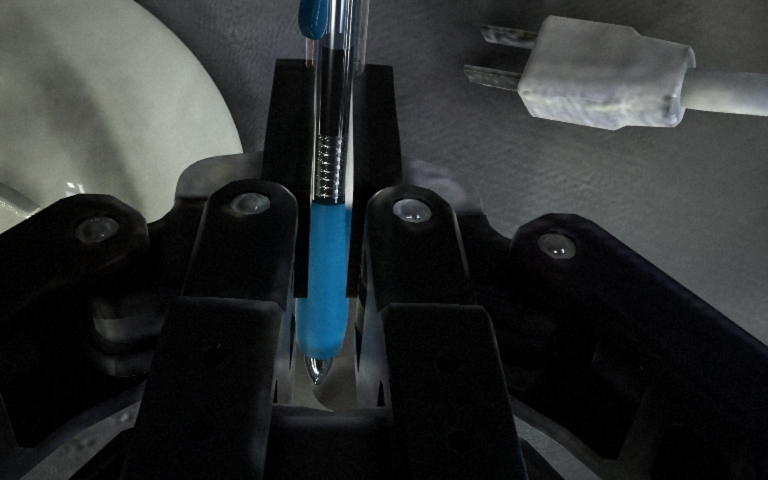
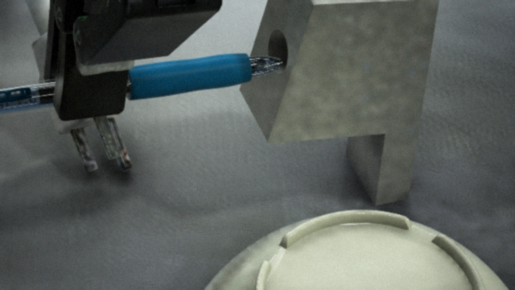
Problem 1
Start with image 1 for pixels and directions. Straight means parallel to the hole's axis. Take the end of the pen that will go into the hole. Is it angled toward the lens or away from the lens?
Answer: Toward the lens

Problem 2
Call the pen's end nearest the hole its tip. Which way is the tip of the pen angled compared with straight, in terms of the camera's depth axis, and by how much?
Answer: Toward the camera, 6°

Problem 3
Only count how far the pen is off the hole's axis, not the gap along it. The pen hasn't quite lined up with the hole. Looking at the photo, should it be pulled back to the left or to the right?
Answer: It should be pulled back to the right.

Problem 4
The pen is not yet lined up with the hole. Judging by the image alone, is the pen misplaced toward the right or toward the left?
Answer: Toward the left
